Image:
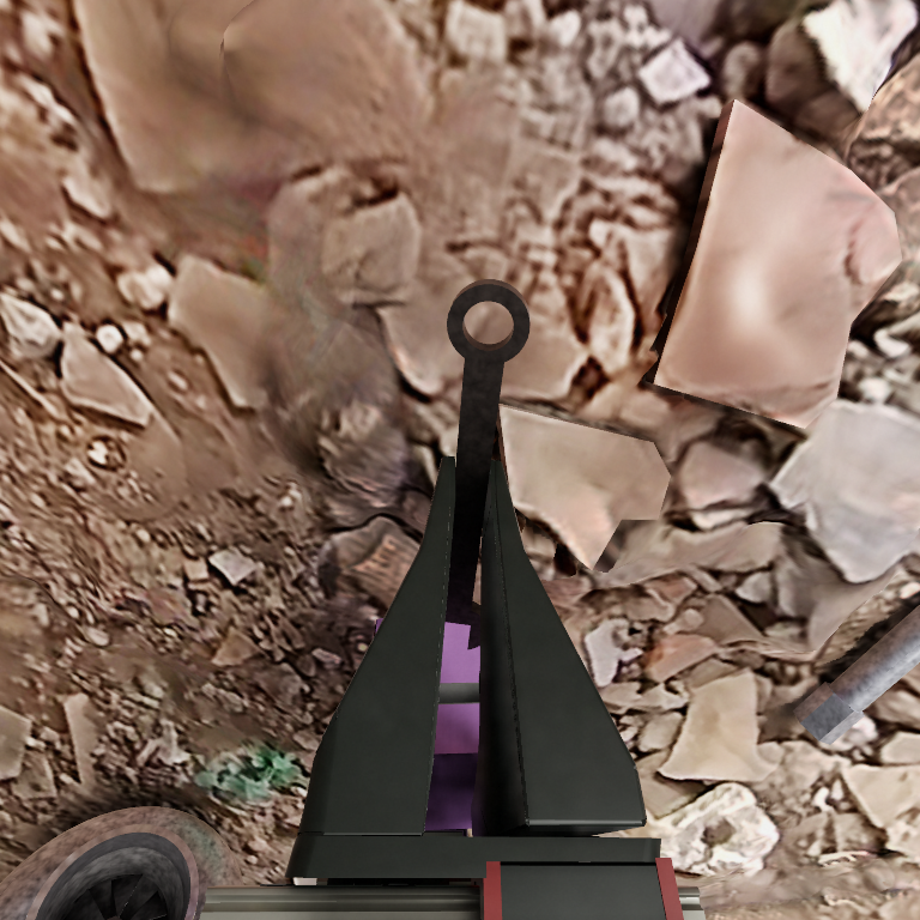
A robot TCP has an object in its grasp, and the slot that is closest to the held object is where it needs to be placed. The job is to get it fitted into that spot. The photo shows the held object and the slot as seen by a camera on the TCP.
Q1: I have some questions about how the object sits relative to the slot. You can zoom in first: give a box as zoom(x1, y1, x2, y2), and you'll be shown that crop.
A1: zoom(260, 390, 640, 770)
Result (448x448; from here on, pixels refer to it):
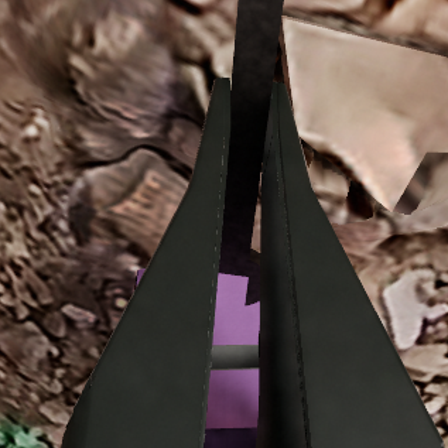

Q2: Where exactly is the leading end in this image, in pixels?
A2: x=228, y=297

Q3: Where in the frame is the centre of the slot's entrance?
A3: x=219, y=357

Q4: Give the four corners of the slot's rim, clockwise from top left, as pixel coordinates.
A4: x=174, y=347, x=262, y=345, x=265, y=367, x=173, y=369

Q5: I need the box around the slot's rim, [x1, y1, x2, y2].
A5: [173, 345, 265, 369]

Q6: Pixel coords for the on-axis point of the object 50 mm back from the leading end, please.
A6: x=242, y=174

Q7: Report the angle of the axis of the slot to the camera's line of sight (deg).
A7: 44°

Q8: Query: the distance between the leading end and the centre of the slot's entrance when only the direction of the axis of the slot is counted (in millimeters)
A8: 22.9 mm

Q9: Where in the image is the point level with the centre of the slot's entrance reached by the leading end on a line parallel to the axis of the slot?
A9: x=227, y=357

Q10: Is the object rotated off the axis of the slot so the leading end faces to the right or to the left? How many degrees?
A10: left, 3°

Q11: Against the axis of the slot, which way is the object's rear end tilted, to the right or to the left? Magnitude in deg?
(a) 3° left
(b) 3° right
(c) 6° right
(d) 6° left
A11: b

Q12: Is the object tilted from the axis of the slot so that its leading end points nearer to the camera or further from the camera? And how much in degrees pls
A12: further, 13°

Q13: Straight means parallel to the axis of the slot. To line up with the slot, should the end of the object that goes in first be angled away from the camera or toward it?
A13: toward

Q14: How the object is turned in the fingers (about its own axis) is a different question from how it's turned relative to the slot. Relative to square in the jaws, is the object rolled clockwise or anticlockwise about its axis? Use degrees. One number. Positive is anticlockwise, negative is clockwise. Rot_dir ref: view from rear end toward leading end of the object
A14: -7

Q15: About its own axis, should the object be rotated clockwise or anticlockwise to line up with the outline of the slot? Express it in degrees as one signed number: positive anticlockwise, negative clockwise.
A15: +8

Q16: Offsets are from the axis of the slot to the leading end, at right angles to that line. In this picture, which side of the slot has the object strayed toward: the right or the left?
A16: It has strayed toward the right.

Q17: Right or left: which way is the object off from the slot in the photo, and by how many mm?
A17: Right, 2.4 mm
